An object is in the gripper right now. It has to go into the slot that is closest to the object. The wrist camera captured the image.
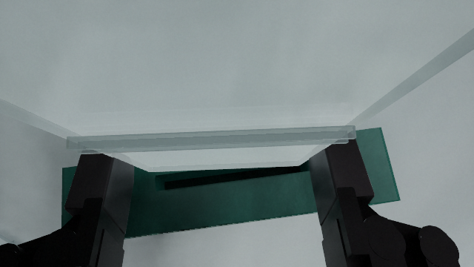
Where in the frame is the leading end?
[224, 166]
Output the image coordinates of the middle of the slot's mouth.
[232, 173]
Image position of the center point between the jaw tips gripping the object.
[220, 153]
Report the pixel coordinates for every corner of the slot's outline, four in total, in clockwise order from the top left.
[154, 175], [307, 155], [310, 170], [155, 191]
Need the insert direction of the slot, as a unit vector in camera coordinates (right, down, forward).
[-0.01, 0.28, 0.96]
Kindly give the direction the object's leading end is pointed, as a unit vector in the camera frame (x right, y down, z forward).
[0.00, 0.22, 0.98]
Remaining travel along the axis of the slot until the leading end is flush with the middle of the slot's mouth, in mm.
Unclear from nearly end-on: roughly 0 to 11 mm. A side view would settle it.
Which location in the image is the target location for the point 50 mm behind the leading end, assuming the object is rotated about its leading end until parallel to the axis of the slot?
[216, 119]
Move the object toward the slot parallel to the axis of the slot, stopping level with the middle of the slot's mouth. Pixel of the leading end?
[224, 168]
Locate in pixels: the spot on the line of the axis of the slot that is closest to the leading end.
[232, 171]
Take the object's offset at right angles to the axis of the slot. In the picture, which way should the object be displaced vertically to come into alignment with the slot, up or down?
Down
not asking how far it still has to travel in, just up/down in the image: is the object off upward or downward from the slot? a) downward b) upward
b
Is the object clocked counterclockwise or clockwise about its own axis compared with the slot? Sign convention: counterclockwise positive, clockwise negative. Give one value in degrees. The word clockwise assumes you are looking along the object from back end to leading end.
-5
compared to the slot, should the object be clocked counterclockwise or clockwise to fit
counterclockwise
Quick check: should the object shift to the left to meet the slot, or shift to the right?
It should shift to the right.
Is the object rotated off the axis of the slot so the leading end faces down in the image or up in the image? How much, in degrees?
Up, 4°
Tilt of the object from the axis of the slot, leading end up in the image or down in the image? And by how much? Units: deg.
Up, 4°
